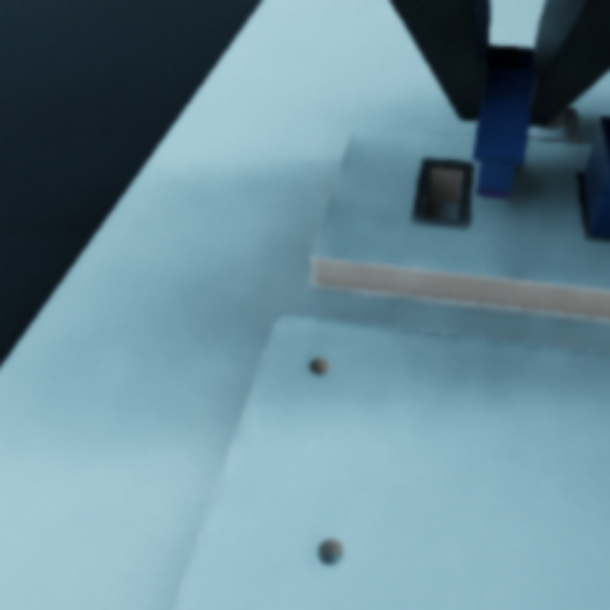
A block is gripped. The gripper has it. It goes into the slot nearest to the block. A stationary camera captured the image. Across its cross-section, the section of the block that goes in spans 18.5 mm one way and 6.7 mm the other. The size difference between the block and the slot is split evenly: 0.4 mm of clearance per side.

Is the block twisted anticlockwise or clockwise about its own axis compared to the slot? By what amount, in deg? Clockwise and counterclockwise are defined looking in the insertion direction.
2° clockwise
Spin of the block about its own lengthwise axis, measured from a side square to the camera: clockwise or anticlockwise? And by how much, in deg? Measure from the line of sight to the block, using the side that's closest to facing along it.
2° anticlockwise
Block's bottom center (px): [494, 171]
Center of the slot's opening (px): [444, 191]
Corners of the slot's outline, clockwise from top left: [431, 164], [463, 167], [458, 220], [423, 217]
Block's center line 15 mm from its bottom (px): [503, 109]
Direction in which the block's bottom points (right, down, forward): [0.00, 0.74, 0.67]
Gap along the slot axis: 6.6 mm
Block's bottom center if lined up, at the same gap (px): [446, 166]
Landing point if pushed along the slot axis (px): [490, 196]
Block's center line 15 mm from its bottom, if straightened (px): [504, 109]
